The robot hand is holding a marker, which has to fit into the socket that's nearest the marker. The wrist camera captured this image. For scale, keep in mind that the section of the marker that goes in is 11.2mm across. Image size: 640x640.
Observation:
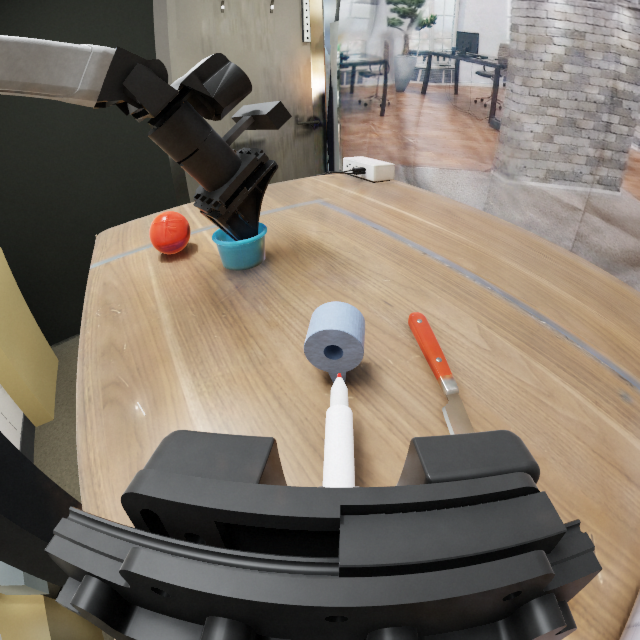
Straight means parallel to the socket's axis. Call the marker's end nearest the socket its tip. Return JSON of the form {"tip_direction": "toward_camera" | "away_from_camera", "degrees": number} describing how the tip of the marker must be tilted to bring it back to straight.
{"tip_direction": "toward_camera", "degrees": 8}
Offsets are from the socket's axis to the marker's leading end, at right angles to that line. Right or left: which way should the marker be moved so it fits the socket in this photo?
left
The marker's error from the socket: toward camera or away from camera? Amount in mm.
Away from camera, 2.5 mm.
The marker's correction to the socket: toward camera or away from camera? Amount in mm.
Toward camera, 2.5 mm.
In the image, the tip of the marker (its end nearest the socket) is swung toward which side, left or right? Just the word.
left
